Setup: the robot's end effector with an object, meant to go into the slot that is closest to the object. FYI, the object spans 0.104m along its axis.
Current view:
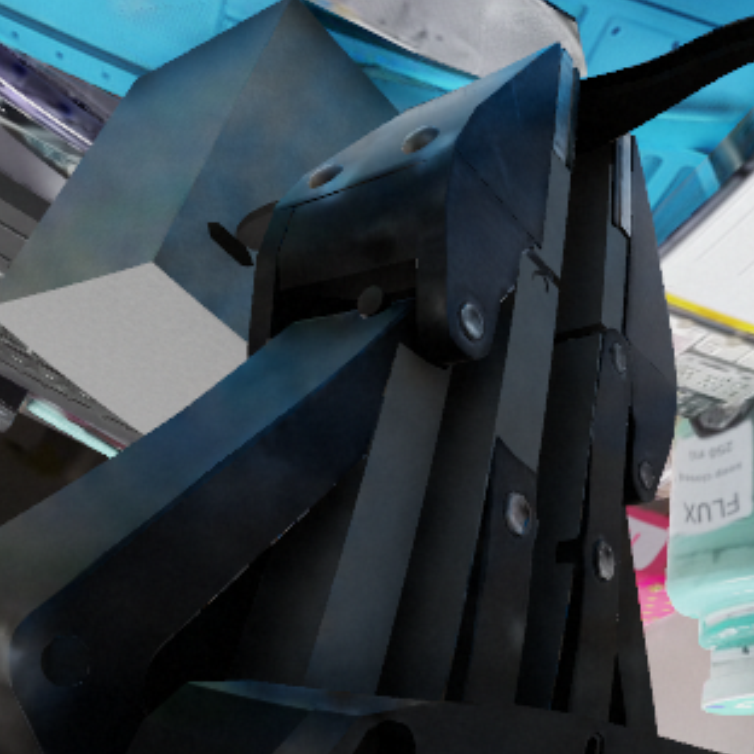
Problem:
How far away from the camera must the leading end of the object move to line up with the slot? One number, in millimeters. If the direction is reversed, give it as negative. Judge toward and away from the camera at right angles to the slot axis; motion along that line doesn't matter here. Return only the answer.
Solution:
-2
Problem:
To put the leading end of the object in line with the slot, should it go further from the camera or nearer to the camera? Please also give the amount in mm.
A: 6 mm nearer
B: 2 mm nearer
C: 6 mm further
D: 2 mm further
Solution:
B
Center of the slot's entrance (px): (230, 244)
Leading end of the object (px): (244, 239)
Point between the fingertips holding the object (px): (516, 135)
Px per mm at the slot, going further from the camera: 3.8
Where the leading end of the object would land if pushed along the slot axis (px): (236, 241)
